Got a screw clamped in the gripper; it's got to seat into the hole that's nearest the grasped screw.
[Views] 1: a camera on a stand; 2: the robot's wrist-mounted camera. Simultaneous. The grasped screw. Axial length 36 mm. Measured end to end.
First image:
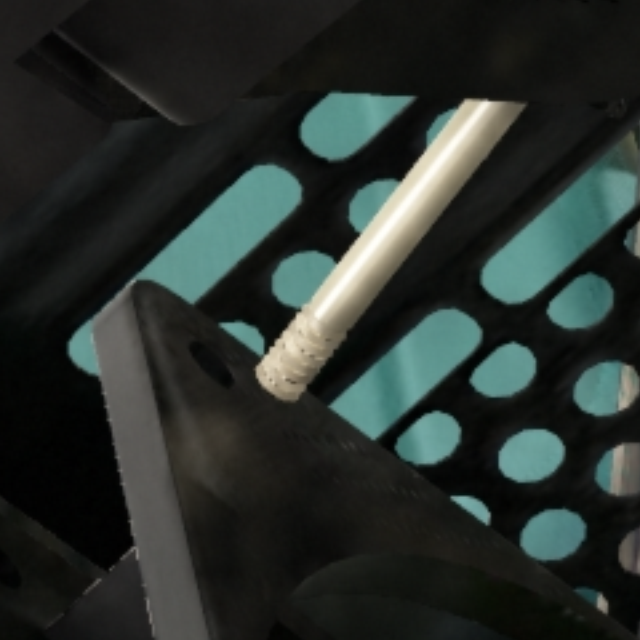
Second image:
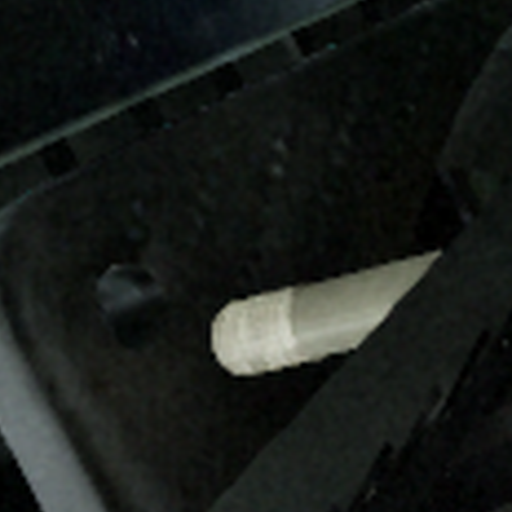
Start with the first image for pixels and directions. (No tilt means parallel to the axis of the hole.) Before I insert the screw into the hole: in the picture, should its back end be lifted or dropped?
Dropped

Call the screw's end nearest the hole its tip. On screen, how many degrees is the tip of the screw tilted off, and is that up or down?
9°, down

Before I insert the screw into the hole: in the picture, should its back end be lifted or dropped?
Dropped

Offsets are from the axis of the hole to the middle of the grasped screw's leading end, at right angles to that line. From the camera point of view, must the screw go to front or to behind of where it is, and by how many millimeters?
To behind, 2 mm

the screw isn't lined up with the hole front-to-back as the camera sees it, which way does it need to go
back, away from the camera

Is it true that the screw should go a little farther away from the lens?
Yes

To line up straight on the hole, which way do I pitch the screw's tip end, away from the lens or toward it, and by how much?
Toward the lens, 12°

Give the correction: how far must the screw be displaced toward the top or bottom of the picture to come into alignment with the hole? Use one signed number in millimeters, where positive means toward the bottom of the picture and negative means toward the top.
-4 mm

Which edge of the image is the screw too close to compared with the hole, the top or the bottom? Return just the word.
bottom

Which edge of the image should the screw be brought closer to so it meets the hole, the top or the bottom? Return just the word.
top
